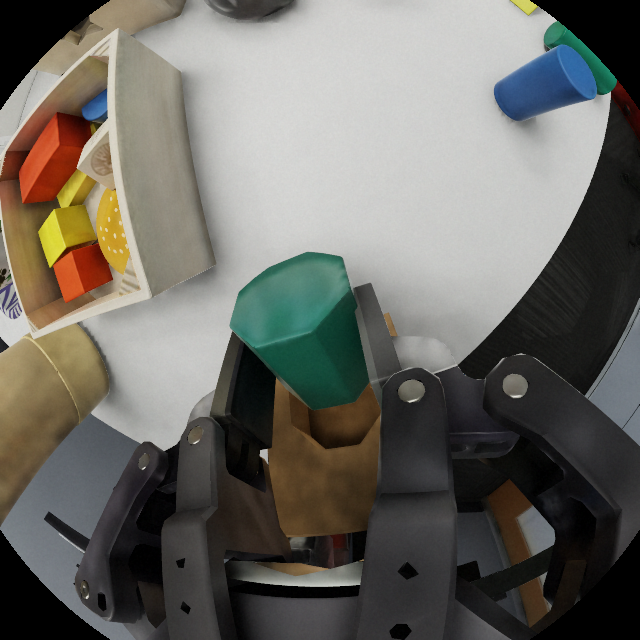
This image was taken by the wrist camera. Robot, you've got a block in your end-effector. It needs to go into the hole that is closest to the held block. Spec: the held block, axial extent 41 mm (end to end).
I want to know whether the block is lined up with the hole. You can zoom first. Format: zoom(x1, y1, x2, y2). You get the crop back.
zoom(210, 240, 480, 510)
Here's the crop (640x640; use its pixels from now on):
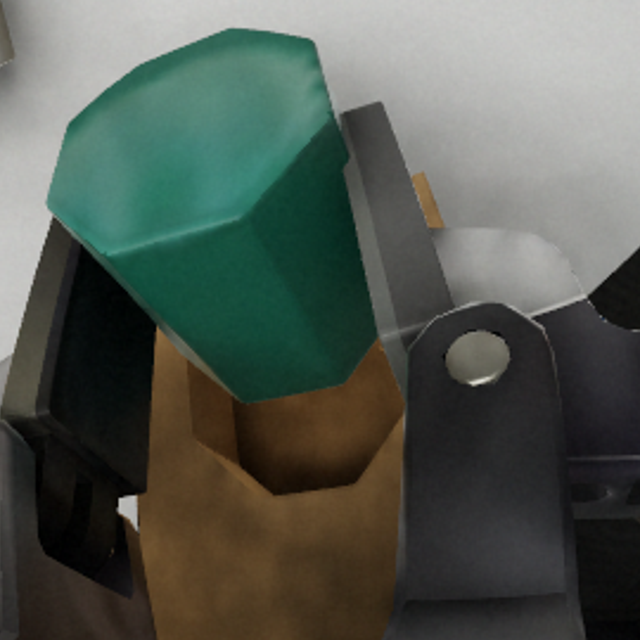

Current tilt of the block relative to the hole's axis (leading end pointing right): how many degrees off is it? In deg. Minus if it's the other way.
+3

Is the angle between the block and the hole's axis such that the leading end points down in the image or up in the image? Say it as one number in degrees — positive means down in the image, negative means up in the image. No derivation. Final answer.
+7

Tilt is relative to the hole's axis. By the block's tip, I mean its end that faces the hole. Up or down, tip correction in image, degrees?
Up 7°

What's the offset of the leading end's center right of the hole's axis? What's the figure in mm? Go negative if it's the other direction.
+3

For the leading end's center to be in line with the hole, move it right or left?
left

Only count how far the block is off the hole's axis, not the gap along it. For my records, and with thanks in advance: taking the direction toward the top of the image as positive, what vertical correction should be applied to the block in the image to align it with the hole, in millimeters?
-11 mm

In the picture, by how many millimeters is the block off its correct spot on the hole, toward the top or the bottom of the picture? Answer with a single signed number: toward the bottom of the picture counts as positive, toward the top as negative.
-11 mm
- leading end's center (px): [280, 298]
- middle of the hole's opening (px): [286, 384]
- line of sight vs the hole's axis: 25°
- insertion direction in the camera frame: [0.31, 0.58, 0.75]
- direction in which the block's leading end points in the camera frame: [0.35, 0.66, 0.66]
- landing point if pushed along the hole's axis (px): [298, 326]
